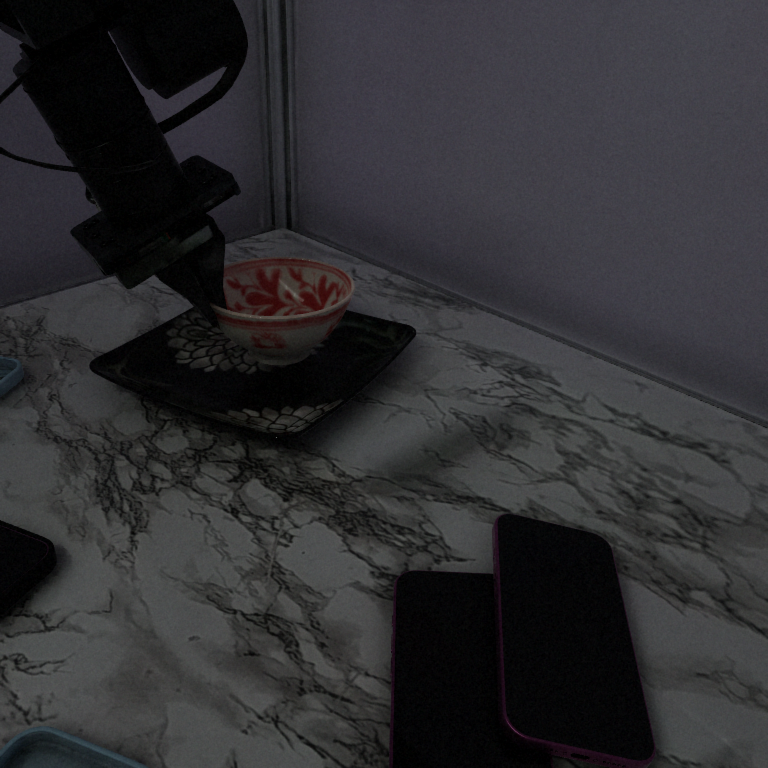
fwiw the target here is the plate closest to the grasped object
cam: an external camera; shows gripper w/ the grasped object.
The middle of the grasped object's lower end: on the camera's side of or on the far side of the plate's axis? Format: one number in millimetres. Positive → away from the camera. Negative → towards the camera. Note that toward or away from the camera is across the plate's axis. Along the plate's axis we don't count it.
-4.4
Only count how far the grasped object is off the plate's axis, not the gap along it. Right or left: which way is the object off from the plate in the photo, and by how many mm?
Right, 14.5 mm
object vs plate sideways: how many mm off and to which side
14.5 mm, right
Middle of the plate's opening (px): (261, 349)
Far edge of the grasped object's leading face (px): (279, 337)
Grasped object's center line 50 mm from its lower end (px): (277, 292)
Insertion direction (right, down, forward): [-0.03, 0.86, 0.52]
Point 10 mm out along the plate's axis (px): (261, 338)
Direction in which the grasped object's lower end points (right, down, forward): [-0.03, 0.86, 0.50]
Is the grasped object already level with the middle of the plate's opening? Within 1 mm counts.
Yes
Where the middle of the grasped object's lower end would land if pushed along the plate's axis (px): (280, 351)
